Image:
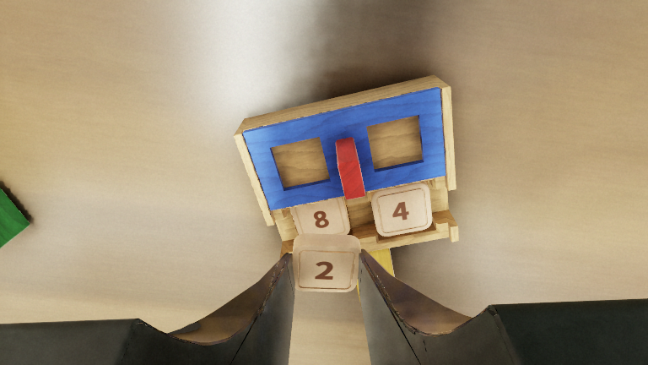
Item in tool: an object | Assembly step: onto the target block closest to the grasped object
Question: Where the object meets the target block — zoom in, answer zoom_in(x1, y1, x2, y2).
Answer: zoom_in(210, 130, 390, 310)
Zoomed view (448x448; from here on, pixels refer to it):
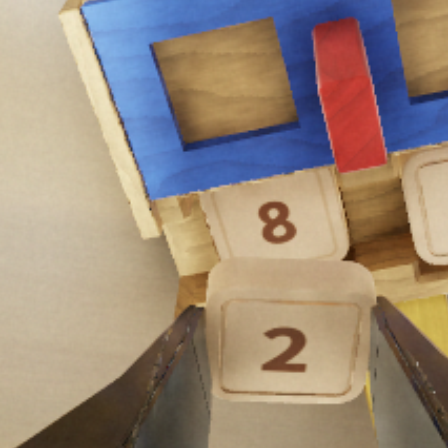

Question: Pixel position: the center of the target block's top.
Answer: (275, 222)

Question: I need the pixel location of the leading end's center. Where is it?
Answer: (287, 316)

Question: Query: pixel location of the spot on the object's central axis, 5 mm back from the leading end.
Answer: (288, 338)

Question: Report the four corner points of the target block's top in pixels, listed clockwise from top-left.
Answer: (190, 179), (327, 151), (354, 262), (227, 286)

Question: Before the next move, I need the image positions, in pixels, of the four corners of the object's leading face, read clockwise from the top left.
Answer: (208, 253), (377, 260), (358, 373), (206, 368)

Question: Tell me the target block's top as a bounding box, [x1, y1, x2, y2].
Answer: [190, 151, 354, 286]

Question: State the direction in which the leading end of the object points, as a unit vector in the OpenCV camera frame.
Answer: [-0.02, -0.56, 0.83]

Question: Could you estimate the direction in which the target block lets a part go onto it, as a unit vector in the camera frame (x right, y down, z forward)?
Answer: [-0.01, -0.48, 0.88]

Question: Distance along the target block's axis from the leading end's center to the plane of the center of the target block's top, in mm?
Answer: 32 mm

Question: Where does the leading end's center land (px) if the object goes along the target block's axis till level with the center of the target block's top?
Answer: (286, 214)

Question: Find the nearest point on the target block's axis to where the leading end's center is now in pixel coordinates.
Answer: (274, 325)

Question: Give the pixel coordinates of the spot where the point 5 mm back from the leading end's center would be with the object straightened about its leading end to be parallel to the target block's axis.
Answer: (288, 336)

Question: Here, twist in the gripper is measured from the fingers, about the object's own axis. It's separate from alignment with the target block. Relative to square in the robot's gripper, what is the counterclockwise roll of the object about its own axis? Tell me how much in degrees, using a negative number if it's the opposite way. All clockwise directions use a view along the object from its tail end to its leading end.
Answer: -6

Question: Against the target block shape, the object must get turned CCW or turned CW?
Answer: CCW

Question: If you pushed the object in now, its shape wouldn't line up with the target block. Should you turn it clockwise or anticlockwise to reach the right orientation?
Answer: Turn it anticlockwise.

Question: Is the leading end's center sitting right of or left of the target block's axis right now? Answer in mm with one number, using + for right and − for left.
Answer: 2

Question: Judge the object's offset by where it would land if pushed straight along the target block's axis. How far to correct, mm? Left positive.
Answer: 2 mm

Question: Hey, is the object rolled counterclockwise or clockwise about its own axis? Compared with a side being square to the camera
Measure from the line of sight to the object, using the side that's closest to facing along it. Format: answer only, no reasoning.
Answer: Clockwise

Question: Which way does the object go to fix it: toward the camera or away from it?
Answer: Away from the camera, 2 mm.

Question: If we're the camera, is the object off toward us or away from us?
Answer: toward us
